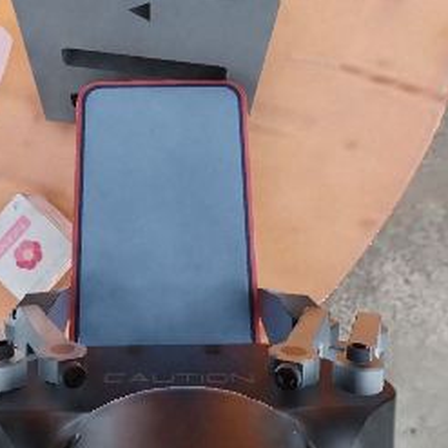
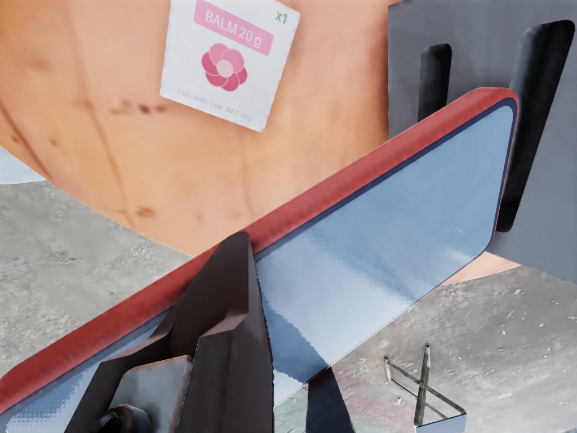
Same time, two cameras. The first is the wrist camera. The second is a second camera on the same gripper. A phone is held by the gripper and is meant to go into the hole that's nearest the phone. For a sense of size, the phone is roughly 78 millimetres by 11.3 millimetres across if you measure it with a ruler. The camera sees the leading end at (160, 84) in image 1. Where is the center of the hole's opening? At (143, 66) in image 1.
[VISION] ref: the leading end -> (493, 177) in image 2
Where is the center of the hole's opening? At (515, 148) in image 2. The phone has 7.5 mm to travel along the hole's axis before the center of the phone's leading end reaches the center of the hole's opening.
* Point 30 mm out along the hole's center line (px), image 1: (132, 117)
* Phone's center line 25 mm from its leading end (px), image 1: (161, 133)
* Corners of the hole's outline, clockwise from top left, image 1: (60, 46), (229, 67), (225, 85), (64, 65)
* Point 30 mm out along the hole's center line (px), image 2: (476, 179)
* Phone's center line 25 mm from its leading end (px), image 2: (446, 208)
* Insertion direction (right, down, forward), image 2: [0.80, -0.46, 0.39]
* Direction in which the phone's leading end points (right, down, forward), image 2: [0.84, -0.52, 0.14]
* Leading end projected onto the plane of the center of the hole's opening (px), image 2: (501, 170)
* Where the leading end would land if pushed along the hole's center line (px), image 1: (163, 72)
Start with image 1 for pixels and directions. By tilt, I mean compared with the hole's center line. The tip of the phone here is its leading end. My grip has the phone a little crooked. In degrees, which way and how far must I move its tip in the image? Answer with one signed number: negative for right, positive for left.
-11°
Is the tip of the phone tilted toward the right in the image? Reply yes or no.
no
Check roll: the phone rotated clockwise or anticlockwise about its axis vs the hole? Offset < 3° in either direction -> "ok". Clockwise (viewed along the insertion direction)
ok
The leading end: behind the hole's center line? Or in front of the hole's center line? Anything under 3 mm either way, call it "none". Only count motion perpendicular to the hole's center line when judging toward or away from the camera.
none
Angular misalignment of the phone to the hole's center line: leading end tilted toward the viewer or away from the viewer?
Toward
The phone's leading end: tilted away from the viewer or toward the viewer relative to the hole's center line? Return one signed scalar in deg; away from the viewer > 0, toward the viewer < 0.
-10
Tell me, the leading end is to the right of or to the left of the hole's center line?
Right
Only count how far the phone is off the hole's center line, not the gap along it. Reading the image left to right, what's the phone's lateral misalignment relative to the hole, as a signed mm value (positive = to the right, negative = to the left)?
+9.8 mm
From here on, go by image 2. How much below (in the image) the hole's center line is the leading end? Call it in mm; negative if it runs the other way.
9.8
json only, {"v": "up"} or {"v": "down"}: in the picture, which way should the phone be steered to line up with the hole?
{"v": "up"}
